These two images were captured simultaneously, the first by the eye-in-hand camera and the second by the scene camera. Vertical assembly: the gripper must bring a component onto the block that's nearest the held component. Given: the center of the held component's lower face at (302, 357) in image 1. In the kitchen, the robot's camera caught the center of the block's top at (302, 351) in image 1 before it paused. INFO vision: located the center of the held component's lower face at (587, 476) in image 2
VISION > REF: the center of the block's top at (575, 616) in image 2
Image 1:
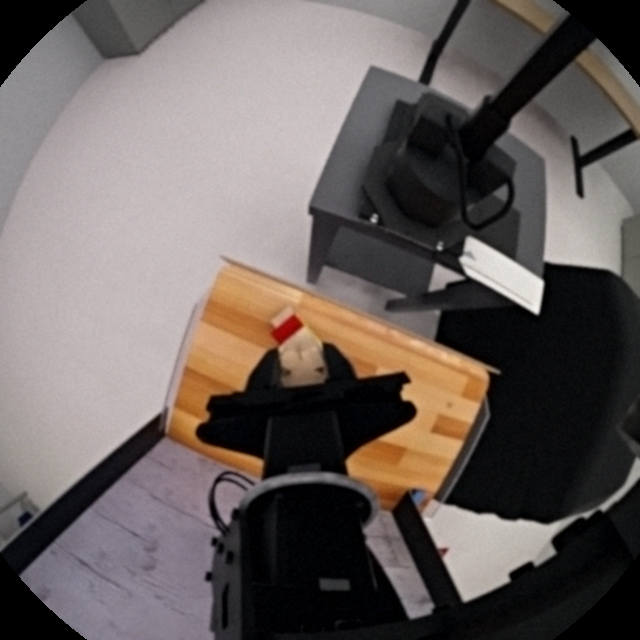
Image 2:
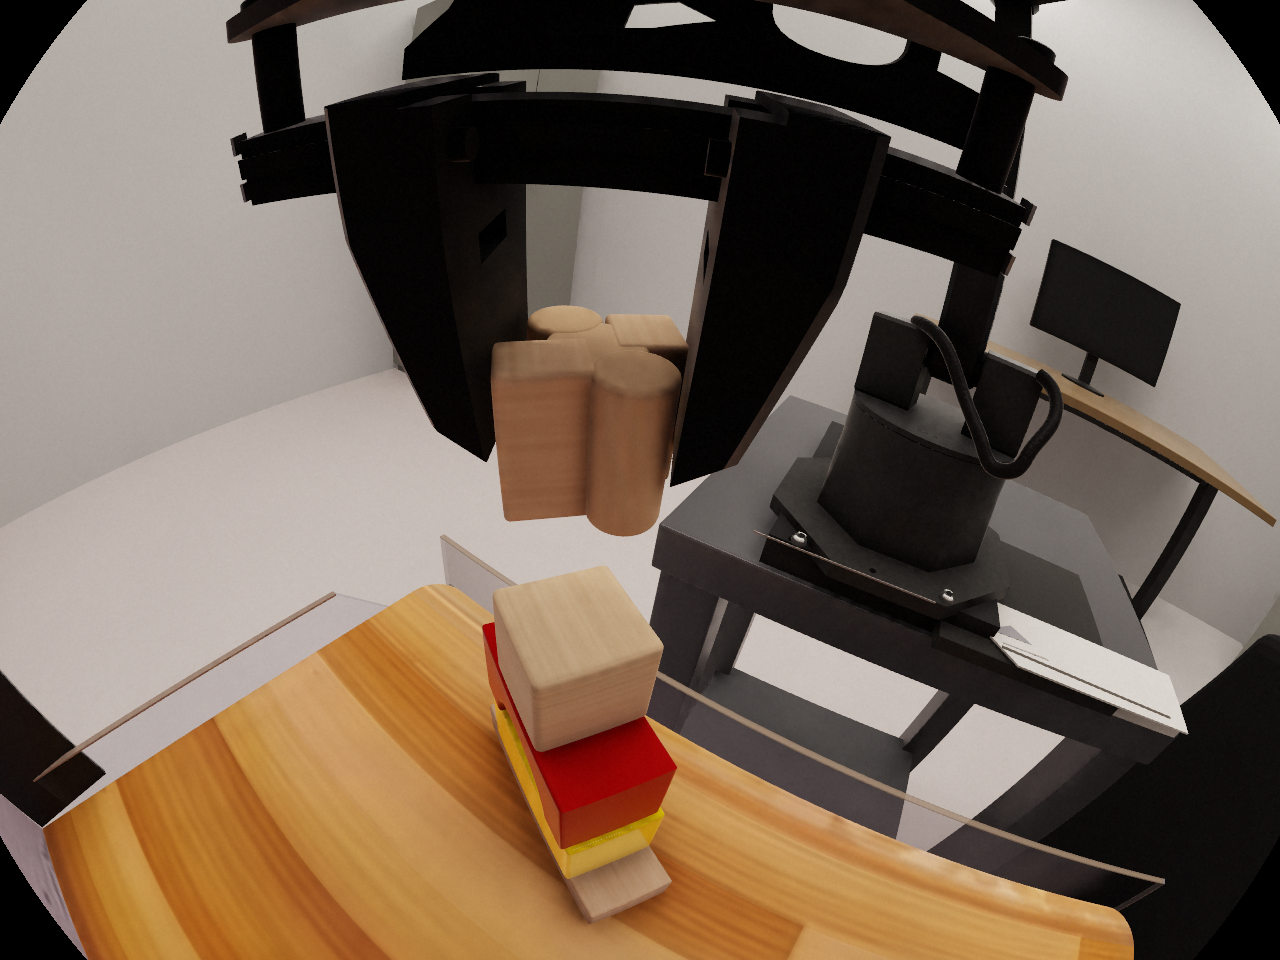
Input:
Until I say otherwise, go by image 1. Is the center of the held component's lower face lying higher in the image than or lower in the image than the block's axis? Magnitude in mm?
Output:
0 mm
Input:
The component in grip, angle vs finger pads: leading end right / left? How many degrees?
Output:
0.1 degrees right
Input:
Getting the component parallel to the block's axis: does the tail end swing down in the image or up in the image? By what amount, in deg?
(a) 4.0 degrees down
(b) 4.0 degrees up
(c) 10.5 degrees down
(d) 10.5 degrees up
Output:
d
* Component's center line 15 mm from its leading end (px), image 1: (302, 364)
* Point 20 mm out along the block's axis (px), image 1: (302, 354)
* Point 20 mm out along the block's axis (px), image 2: (581, 543)
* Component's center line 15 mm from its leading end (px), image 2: (590, 404)
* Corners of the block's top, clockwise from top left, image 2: (491, 586), (607, 561), (667, 644), (534, 685)
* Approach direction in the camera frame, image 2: [-0.14, 0.86, 0.50]
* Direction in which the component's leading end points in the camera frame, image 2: [-0.10, 0.76, 0.65]
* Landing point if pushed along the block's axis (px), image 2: (575, 615)
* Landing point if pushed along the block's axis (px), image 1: (302, 351)
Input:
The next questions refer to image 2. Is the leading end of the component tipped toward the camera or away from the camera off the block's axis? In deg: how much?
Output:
10.2 degrees away
